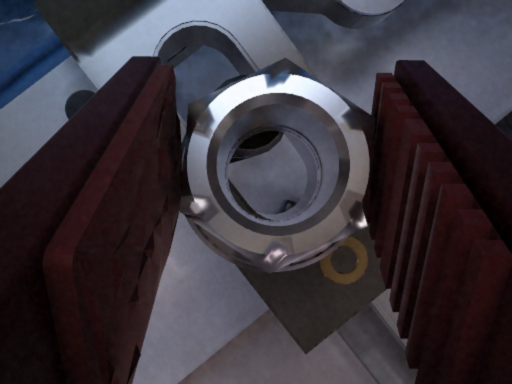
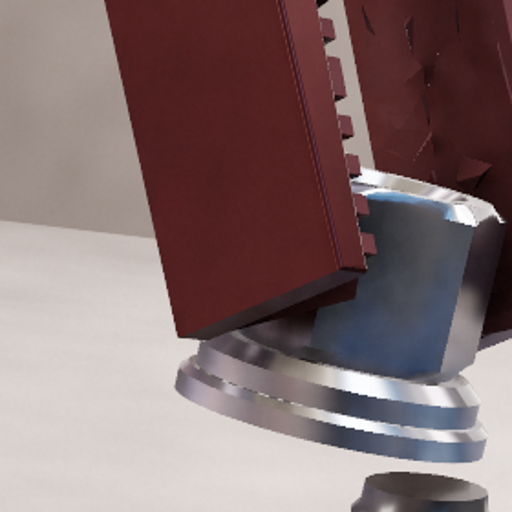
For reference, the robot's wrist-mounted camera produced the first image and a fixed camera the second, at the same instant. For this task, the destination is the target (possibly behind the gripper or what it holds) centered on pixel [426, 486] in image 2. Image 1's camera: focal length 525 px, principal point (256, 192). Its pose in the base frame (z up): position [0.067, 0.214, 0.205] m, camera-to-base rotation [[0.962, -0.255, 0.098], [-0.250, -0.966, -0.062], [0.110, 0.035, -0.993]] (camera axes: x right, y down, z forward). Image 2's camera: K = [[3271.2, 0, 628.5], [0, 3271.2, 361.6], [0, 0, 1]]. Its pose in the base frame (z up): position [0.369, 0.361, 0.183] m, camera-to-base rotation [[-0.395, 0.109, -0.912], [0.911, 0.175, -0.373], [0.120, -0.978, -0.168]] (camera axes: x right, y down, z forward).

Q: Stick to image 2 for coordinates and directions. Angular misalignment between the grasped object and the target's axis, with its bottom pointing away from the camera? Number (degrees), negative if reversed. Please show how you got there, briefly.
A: Bottom at (329, 420)
20 mm back along its center line: (374, 229)
If it were straight, that would be at (350, 226)
The difference has a component of 1.3 px farther from the camera
At about 1.37 px/mm, that's 1.3 / 1.37 = 0.9 mm
Its rear end leans asin(0.9 / 20) = 3° that way, so its bottom points closer to the camera
=> -3

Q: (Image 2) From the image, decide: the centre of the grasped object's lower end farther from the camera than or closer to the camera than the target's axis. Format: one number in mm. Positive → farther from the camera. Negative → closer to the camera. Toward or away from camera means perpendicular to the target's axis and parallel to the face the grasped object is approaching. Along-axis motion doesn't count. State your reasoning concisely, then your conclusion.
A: Bottom at (329, 420), target at (426, 486)
Gap along the axis ≈ 4.7 mm
Pushed straight on, it lands at (324, 465)
Its miss has a component of 9.4 px farther from the camera
Scale that way ≈ 2.09 px/mm
Offset = 9.4 / 2.09 = 4.5 mm
=> 4.5

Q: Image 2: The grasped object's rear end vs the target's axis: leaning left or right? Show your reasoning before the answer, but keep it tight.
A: Bottom at (329, 420)
20 mm back along its center line: (374, 229)
If it were straight, that would be at (350, 226)
The difference has a component of 24.0 px right
At about 9.97 px/mm, that's 24.0 / 9.97 = 2.4 mm
Its rear end leans asin(2.4 / 20) = 7° that way, so its bottom points left
=> Right
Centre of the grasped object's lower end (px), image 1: (272, 175)
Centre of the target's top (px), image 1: (249, 114)
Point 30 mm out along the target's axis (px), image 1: (273, 85)
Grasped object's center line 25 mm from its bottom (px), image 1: (278, 164)
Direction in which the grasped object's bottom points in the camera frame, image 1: [0.00, 0.03, 1.00]
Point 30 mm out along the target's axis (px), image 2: (459, 191)
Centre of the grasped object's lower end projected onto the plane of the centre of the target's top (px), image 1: (268, 175)
